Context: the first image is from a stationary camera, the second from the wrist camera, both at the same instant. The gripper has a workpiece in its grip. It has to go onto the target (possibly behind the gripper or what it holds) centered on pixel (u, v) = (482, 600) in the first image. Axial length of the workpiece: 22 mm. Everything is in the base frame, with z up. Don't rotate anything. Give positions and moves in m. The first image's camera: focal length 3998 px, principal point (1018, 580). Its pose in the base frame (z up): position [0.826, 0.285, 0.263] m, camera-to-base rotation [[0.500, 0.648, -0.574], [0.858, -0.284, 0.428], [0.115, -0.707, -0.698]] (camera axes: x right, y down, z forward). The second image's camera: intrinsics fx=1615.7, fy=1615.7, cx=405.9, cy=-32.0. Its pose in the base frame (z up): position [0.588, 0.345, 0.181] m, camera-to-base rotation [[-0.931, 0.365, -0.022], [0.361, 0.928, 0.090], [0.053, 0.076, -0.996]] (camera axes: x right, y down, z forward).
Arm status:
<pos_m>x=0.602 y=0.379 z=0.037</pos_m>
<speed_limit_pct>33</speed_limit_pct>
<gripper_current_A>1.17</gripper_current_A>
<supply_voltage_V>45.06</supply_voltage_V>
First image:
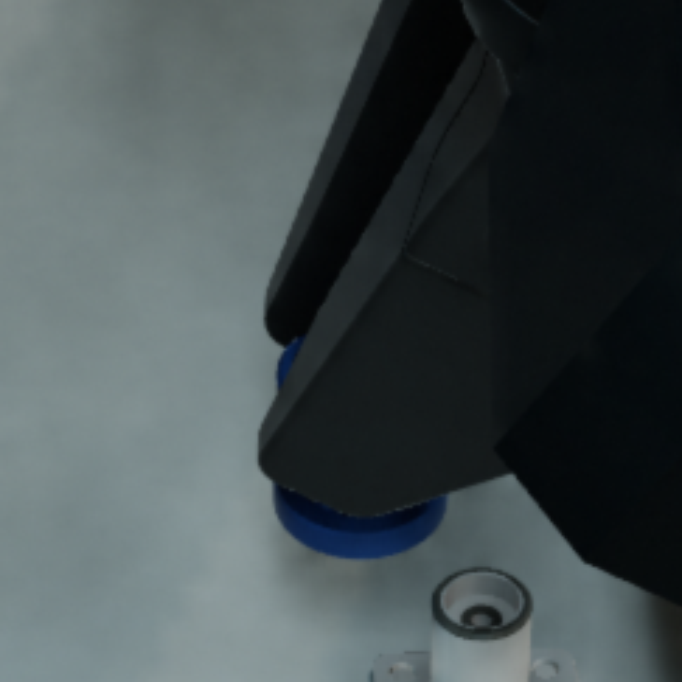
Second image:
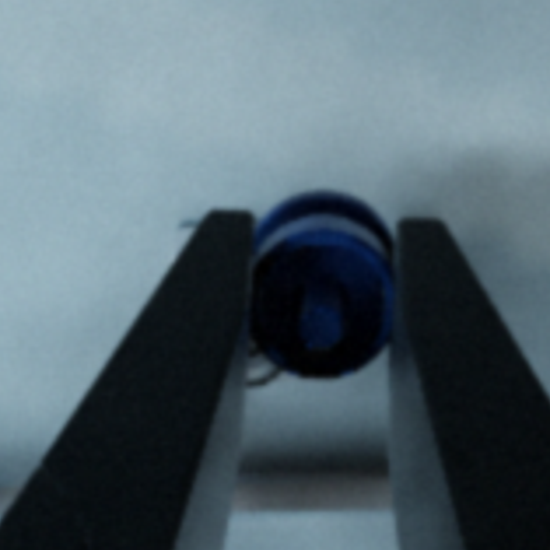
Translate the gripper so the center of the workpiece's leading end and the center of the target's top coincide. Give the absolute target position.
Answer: x=0.612 y=0.385 z=0.032
